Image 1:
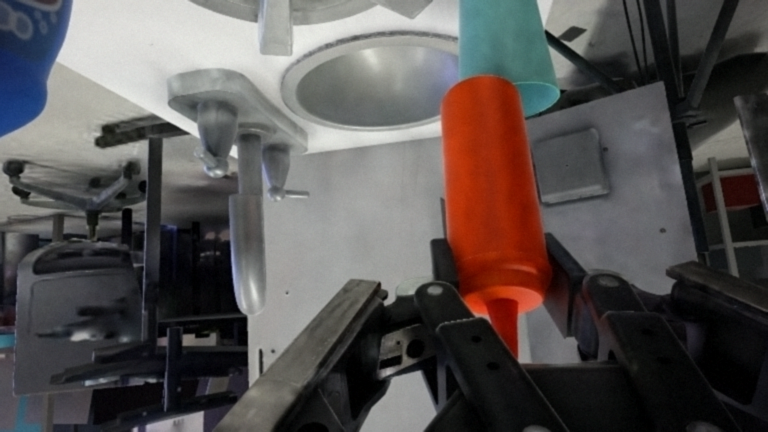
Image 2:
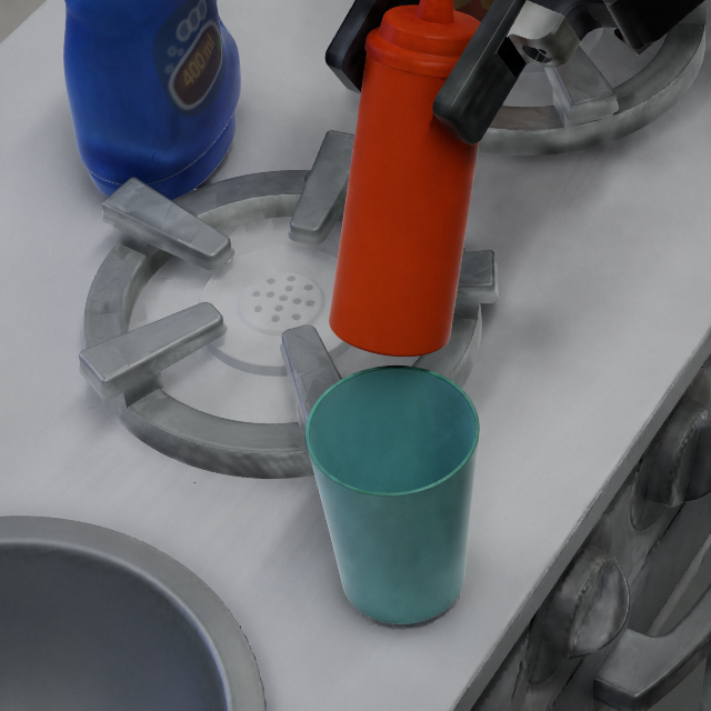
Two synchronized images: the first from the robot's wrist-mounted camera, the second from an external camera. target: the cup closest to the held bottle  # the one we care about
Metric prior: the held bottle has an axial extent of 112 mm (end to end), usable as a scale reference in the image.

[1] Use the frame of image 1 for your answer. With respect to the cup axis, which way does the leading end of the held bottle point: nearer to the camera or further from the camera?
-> Further
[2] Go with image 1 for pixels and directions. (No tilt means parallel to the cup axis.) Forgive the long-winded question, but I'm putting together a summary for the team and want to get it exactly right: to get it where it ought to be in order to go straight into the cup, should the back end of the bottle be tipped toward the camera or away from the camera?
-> Away
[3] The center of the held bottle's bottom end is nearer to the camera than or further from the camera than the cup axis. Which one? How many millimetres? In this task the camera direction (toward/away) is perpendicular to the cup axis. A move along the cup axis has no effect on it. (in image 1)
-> Nearer, 27 mm
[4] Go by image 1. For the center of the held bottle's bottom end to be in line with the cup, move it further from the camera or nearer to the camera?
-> Further
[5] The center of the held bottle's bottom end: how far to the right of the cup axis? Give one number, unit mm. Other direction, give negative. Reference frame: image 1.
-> -13
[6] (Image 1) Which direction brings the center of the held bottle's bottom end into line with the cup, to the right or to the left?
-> Right
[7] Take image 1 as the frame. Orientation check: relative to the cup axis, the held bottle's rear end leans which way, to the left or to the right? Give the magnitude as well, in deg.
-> Right, 1°
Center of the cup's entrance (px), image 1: (508, 104)
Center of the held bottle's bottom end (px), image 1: (479, 105)
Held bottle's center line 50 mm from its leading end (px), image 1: (490, 197)
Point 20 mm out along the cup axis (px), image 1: (513, 143)
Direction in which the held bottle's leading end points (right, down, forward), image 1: [0.04, -0.85, 0.53]
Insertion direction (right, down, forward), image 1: [-0.07, -0.98, 0.16]
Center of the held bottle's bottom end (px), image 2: (388, 331)
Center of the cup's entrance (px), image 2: (392, 428)
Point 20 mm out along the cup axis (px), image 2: (388, 380)
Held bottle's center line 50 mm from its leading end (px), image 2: (412, 168)
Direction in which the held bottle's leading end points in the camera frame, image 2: [-0.13, 0.90, 0.43]
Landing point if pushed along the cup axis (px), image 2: (390, 351)
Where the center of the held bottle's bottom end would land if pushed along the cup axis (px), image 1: (477, 87)
